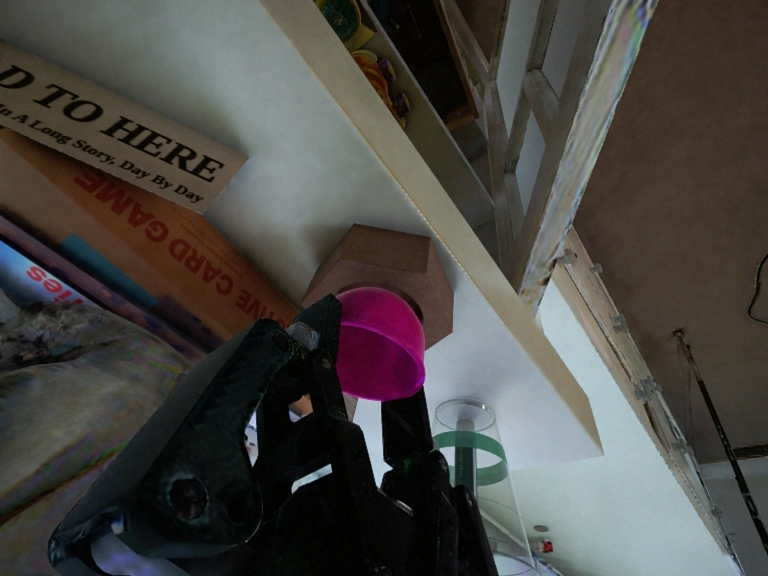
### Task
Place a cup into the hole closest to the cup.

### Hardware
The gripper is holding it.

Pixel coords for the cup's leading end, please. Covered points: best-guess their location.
[379, 310]

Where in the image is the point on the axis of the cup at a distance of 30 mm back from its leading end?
[362, 357]

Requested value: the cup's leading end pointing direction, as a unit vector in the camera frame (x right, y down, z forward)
[0.24, -0.68, 0.70]

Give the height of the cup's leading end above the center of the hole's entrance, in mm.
14.2 mm

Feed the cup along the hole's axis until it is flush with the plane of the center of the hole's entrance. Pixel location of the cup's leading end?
[383, 292]

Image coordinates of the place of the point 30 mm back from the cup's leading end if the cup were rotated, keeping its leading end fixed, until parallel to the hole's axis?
[367, 356]

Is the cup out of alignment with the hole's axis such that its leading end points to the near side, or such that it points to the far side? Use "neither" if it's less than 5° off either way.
neither

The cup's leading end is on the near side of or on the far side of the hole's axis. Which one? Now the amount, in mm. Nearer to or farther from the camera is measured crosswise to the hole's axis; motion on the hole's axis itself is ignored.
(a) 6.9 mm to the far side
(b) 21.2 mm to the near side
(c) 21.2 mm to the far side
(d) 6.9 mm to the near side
b

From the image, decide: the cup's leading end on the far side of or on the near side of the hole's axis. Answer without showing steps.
Near side

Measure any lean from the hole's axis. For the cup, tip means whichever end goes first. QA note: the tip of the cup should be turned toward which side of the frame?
Left

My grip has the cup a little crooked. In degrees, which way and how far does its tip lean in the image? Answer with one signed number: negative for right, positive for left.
-4°
